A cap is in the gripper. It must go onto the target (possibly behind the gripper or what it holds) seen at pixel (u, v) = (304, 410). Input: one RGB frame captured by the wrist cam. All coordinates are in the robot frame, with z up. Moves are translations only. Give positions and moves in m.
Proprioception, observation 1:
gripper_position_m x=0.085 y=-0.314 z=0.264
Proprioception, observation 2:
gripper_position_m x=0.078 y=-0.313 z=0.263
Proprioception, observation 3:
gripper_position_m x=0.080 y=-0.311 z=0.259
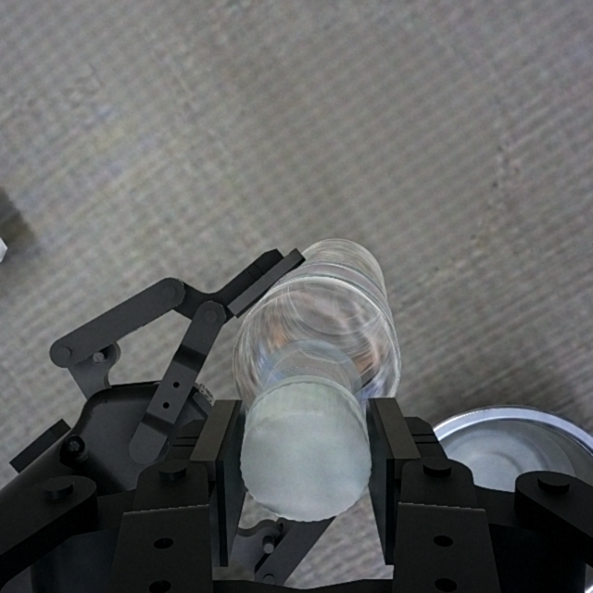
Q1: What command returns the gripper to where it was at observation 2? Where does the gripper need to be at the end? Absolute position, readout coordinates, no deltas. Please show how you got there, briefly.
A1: Now at x=0.080 y=-0.311 z=0.259
Move by x=-0.002 y=-0.002 z=0.004
x: 0.080 - 0.002 = 0.078
y: -0.311 - 0.002 = -0.313
z: 0.259 + 0.004 = 0.263
Answer: x=0.078 y=-0.313 z=0.263

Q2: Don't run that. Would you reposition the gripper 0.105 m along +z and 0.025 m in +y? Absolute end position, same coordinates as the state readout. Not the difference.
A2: x=0.080 y=-0.286 z=0.364
